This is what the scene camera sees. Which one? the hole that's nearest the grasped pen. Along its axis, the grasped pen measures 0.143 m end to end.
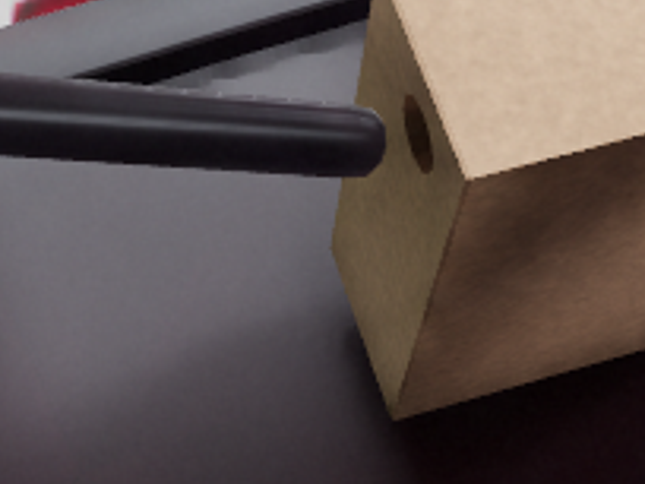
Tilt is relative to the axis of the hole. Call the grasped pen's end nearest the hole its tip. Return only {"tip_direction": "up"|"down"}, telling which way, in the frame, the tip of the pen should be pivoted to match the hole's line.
{"tip_direction": "up"}
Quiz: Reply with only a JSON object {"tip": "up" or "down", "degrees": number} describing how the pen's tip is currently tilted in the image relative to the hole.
{"tip": "down", "degrees": 16}
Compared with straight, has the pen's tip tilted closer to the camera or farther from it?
Farther from the camera.
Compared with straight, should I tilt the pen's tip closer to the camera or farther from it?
Closer to the camera.
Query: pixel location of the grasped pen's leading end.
(370, 142)
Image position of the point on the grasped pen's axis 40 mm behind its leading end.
(46, 117)
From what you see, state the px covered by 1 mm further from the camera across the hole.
2.3
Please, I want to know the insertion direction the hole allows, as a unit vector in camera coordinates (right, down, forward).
[0.95, -0.24, 0.18]
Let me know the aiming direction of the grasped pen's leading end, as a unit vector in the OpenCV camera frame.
[0.87, 0.06, 0.48]
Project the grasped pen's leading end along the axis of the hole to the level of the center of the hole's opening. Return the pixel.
(417, 130)
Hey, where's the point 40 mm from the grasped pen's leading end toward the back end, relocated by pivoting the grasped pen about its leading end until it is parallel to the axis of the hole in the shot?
(33, 227)
